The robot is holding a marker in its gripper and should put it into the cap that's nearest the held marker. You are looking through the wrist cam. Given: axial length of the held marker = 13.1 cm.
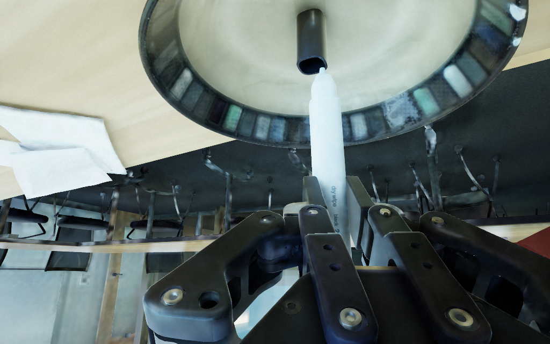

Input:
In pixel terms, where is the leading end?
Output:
[322, 68]

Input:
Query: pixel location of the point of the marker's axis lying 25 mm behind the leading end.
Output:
[324, 103]

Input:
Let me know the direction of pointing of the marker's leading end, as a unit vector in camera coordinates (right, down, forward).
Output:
[0.00, -0.95, 0.32]

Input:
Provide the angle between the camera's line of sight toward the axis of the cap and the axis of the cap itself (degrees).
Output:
54

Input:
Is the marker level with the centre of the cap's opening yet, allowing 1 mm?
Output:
Yes

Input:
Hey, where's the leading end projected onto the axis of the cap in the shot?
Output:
[312, 66]

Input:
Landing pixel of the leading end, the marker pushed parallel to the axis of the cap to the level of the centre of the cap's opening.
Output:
[322, 67]

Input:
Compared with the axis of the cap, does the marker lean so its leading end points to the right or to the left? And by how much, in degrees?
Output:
1° left

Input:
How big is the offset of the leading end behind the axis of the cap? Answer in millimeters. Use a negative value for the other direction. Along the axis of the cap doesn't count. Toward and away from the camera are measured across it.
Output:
+3

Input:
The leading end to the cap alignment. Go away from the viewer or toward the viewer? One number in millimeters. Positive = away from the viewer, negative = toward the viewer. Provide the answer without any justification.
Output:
-3

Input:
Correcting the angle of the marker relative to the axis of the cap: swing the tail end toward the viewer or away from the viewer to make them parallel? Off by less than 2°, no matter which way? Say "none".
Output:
none
